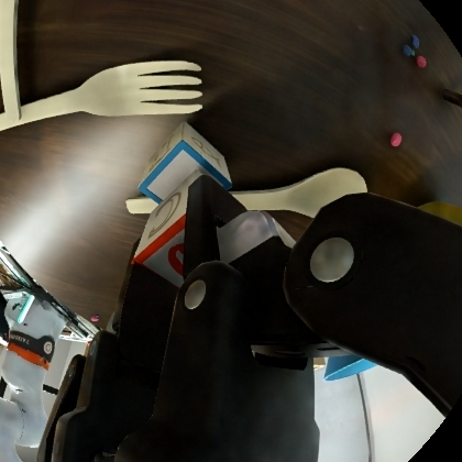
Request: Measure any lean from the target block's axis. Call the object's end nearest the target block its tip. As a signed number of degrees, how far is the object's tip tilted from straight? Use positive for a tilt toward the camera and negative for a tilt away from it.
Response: -4°
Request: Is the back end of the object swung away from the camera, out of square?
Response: No
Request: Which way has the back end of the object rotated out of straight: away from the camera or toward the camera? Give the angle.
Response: Toward the camera, 4°
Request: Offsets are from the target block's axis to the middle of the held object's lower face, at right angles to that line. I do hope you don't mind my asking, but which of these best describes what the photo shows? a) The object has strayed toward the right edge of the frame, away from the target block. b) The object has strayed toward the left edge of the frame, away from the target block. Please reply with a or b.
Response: a
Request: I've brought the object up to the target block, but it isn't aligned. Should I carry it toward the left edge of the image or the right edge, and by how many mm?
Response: The left edge, 6 mm
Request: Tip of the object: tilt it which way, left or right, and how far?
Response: 3° to the left
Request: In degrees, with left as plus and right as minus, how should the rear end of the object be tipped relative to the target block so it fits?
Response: -3°
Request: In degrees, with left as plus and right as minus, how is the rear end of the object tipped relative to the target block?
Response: +3°
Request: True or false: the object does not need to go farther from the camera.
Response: True
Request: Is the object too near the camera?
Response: No
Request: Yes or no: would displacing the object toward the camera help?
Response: Yes
